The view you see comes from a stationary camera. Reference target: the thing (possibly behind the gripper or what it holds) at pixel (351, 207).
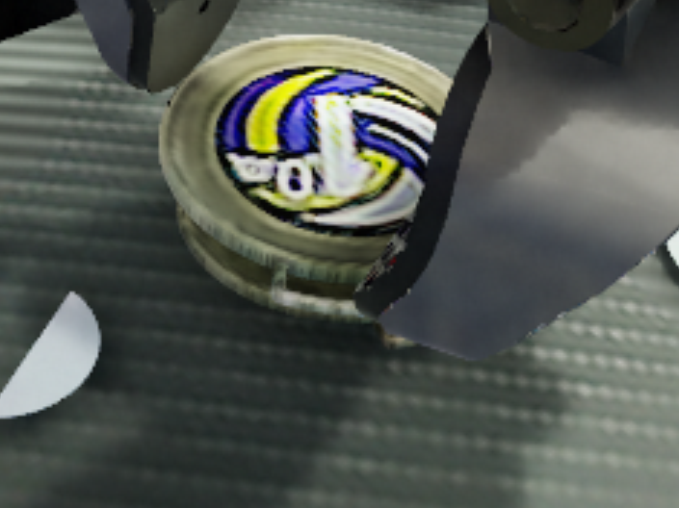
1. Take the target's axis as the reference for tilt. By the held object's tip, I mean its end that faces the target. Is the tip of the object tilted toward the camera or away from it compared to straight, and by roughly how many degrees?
Away from the camera, 6°
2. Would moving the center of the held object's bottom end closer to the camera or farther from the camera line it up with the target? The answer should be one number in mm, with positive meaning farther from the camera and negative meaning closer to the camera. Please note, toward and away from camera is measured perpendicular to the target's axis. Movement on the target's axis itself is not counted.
4.9
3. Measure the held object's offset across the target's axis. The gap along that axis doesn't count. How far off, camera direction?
4.9 mm too close to the camera.
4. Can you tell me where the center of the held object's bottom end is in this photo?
(337, 166)
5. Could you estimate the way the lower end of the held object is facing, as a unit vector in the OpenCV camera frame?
[0.00, 0.56, 0.83]
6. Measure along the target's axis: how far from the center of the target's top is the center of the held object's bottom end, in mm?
9.6 mm
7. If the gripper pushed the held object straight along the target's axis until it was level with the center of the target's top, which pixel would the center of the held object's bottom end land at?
(330, 231)
